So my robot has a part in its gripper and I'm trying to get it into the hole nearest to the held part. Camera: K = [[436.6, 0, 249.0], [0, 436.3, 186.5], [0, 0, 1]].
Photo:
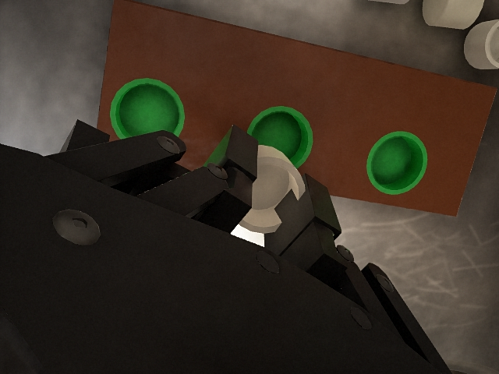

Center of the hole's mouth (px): [279, 140]
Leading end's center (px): [258, 179]
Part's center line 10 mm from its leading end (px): [263, 190]
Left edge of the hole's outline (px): [250, 141]
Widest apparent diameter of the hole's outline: 59 px
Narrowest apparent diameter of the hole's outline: 56 px
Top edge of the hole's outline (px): [280, 110]
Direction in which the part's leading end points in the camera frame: [-0.10, -0.29, 0.95]
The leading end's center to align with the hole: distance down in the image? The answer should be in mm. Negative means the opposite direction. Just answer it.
-5.7
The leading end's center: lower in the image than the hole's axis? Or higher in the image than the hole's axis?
Lower
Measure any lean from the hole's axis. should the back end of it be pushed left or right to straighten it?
right
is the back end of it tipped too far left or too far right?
left
